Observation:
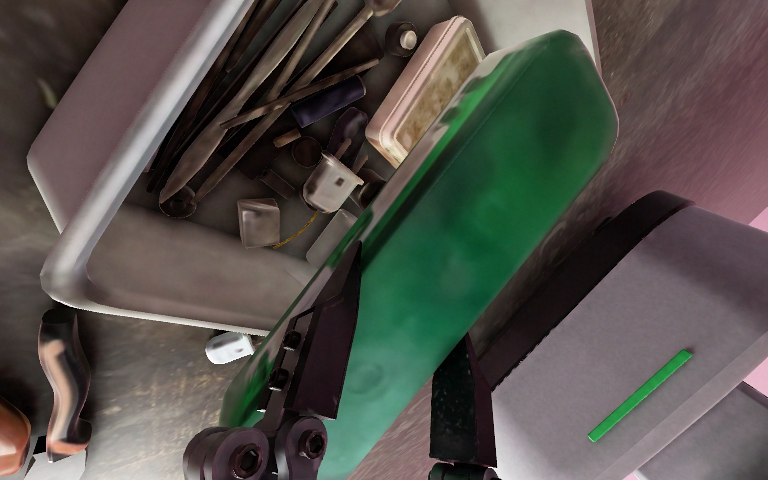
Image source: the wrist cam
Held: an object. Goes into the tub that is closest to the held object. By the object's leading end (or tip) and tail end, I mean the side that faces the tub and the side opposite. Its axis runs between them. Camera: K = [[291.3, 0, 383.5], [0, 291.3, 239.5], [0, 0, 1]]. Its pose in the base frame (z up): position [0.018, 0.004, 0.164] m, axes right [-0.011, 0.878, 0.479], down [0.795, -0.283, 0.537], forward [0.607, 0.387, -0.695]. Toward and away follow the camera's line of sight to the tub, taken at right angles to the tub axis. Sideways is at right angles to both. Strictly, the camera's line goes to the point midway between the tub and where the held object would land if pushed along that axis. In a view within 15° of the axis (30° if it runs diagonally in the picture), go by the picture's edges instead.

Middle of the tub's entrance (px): (398, 164)
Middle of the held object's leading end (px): (391, 261)
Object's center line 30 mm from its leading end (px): (417, 291)
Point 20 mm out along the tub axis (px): (421, 179)
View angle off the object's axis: 32 degrees
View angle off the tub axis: 39 degrees
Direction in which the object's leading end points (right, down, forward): [-0.32, -0.34, 0.89]
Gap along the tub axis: 29 mm
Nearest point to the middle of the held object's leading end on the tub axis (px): (433, 188)
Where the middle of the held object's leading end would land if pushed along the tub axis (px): (365, 230)
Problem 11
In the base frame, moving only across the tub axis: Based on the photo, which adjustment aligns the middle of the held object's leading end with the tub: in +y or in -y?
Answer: +y
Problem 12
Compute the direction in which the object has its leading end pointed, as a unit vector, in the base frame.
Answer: [0.27, 0.16, -0.95]
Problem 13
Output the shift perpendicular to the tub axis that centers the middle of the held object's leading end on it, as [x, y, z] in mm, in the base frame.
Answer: [-35.0, 19.9, 0.0]
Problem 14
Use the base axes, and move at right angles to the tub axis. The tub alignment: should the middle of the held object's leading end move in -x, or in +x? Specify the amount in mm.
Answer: -x, 35 mm
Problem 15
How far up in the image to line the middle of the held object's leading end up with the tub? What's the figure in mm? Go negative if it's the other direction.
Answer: +38
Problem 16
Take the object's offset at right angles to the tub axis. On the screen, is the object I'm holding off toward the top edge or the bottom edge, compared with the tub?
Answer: bottom
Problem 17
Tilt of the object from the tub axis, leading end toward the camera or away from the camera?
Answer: Away
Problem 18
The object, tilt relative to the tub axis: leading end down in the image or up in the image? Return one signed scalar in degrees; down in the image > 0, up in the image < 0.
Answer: +3
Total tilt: 18 degrees
